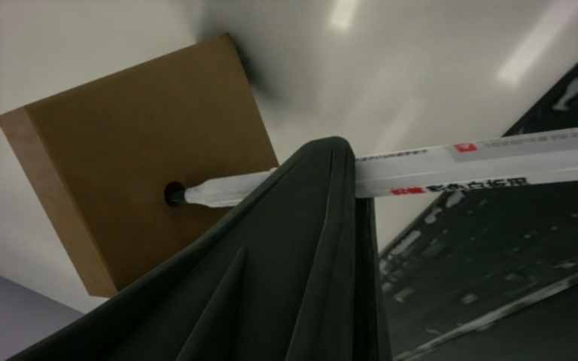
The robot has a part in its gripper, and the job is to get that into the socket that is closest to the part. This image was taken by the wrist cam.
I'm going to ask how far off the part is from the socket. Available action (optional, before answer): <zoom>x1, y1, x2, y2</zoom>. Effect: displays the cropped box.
<zoom>90, 120, 250, 280</zoom>
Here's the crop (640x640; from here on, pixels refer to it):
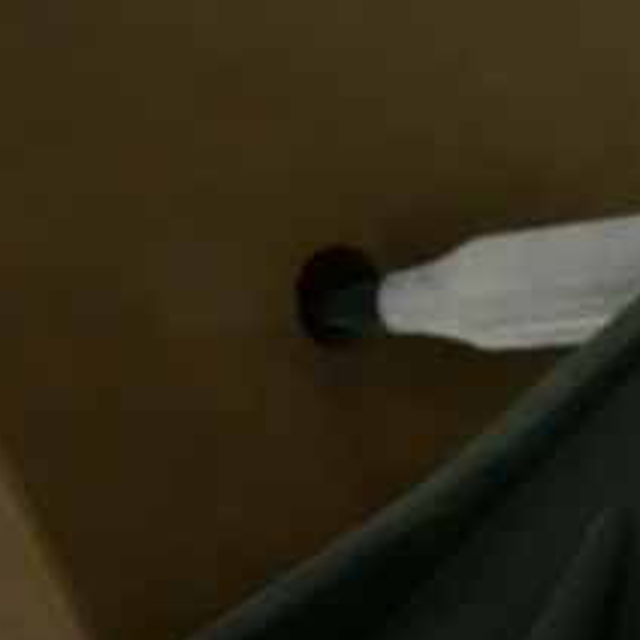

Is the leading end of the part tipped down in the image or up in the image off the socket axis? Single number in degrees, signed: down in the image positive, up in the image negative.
0.7

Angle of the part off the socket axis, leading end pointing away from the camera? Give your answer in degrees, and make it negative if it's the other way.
-14.5

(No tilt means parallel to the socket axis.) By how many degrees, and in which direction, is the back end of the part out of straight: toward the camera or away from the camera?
14.5°, away from the camera

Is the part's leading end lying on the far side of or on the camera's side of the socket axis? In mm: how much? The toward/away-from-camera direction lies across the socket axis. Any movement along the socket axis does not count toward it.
camera's side, 2.7 mm

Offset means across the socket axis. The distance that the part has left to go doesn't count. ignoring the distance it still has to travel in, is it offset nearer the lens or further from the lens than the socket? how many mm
nearer the lens, 2.7 mm
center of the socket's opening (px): (341, 298)
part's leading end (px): (321, 310)
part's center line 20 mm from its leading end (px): (545, 286)
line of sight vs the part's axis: 50.9°
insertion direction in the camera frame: [-0.75, 0.08, 0.66]
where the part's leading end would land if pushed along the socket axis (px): (312, 311)
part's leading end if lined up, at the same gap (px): (350, 297)
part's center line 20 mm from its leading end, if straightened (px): (498, 294)
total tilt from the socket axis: 14.5°
